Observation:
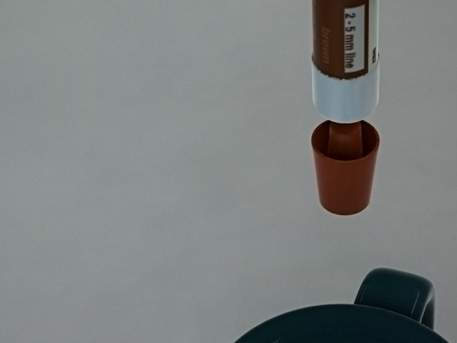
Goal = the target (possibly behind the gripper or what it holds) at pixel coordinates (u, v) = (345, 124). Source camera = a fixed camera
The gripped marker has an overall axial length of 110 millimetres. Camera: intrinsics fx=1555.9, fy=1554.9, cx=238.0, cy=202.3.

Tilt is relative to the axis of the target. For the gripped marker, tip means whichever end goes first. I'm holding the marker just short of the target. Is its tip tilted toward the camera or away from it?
Away from the camera.
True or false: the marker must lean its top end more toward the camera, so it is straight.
False
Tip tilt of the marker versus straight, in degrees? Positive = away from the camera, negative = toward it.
+4°
